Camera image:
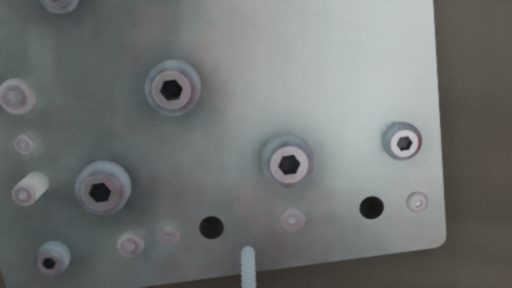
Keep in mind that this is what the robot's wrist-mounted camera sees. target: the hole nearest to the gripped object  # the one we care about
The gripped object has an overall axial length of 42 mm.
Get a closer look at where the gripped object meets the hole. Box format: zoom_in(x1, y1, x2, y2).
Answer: zoom_in(160, 148, 300, 288)
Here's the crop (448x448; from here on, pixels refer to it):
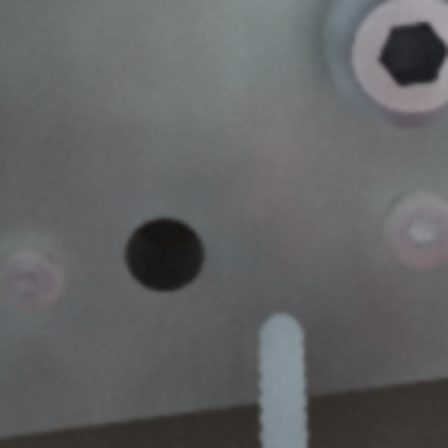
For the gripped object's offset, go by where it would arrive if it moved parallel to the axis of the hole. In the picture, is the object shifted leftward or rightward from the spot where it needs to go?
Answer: It's shifted rightward.
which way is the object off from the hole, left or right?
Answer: right
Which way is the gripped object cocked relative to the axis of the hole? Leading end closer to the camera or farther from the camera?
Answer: Closer
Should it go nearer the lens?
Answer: Yes
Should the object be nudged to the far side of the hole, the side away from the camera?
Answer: No
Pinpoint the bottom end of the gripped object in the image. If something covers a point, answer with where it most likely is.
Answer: (281, 328)
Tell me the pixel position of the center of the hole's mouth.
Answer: (164, 255)
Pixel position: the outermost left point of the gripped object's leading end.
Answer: (259, 328)
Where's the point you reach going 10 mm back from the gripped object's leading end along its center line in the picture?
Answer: (283, 416)
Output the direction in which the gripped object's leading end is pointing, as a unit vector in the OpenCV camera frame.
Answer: [-0.03, -0.44, 0.90]
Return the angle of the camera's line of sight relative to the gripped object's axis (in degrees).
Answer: 37
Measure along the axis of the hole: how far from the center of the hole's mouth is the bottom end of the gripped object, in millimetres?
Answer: 7 mm
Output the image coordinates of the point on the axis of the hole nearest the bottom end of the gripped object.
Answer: (160, 290)
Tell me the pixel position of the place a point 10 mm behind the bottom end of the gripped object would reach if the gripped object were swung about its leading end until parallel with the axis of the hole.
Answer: (283, 391)
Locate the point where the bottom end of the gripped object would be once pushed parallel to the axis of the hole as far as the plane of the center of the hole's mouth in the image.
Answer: (279, 292)
